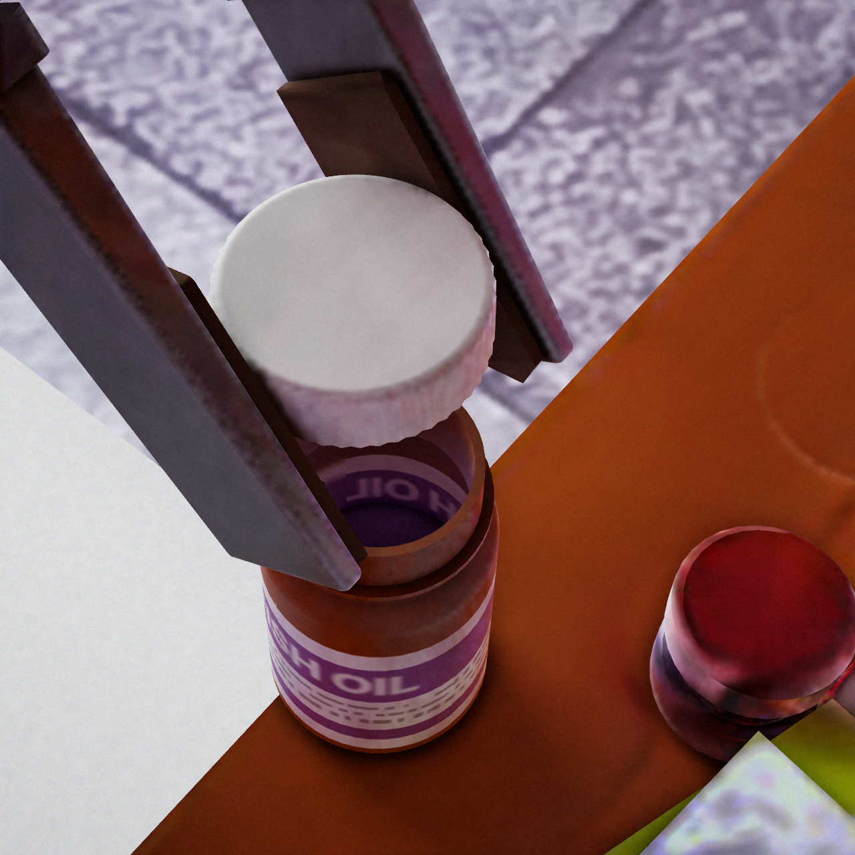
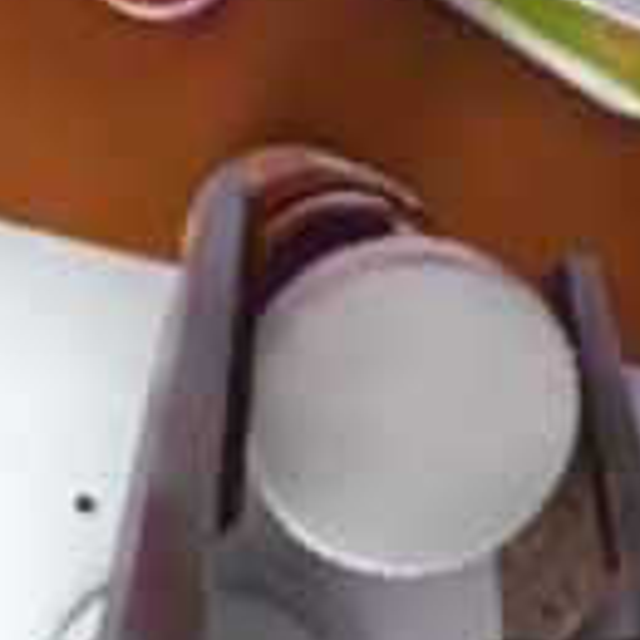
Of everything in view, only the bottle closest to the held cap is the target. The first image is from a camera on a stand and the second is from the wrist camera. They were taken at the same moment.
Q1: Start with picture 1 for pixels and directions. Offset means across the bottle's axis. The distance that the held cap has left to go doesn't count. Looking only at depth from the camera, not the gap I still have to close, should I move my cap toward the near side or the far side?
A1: Toward the near side.

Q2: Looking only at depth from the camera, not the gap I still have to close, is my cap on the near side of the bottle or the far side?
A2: It's on the far side.
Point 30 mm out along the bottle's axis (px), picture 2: (405, 362)
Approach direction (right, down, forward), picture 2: [-0.19, 0.04, 0.98]
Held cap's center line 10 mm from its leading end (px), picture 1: (352, 284)
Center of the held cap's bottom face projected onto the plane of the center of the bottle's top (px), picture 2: (346, 338)
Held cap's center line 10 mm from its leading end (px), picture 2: (418, 420)

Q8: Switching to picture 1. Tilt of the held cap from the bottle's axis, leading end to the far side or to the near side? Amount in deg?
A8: Near side, 2 deg
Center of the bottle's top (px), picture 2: (353, 312)
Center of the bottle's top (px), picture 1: (377, 461)
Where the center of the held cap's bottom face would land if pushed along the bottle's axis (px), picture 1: (357, 447)

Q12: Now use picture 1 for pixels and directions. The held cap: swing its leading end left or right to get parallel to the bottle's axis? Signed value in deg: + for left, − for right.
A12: 1
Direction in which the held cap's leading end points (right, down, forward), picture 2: [-0.17, 0.01, 0.99]
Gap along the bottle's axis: 30 mm
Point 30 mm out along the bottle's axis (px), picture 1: (377, 347)
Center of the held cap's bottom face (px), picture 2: (398, 394)
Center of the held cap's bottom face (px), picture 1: (355, 330)
